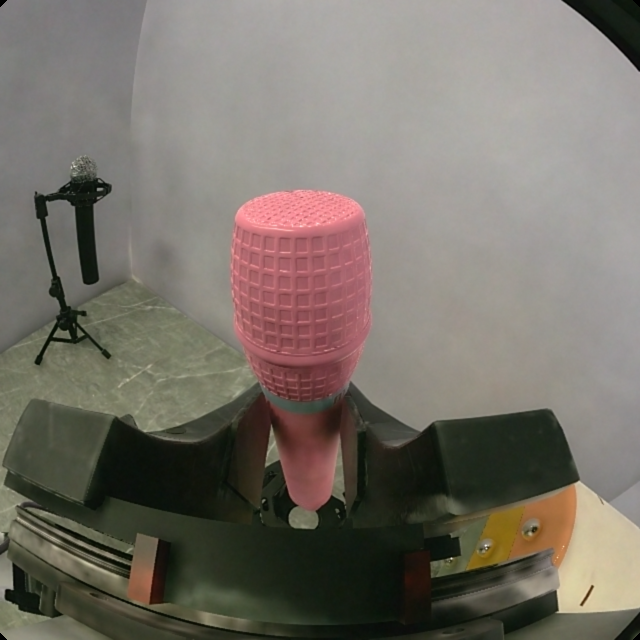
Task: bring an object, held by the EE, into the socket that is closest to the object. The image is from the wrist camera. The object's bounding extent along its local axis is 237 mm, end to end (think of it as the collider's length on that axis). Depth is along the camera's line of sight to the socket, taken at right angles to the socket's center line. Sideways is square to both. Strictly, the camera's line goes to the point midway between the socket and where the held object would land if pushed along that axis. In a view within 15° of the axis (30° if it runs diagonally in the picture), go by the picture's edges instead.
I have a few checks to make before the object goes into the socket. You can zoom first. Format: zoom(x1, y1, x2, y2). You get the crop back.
zoom(250, 460, 350, 560)
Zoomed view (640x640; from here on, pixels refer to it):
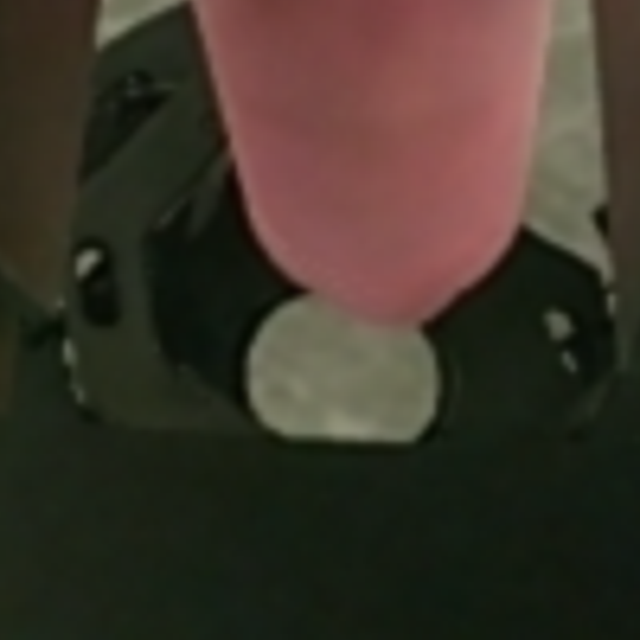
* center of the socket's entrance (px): (345, 371)
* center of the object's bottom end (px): (390, 274)
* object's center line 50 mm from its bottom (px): (383, 144)
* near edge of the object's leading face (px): (356, 324)
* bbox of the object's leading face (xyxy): [326, 218, 454, 332]
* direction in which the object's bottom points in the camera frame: [-0.01, 0.78, 0.63]
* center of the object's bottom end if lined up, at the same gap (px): (381, 323)
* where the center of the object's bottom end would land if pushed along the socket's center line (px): (353, 327)
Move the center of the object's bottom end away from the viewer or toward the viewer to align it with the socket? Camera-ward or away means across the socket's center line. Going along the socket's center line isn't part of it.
toward
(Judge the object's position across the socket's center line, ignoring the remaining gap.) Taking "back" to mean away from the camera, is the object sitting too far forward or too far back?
too far back
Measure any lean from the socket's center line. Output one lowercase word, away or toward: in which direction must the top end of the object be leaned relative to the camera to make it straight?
away
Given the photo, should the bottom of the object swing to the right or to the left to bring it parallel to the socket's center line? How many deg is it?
left, 10°
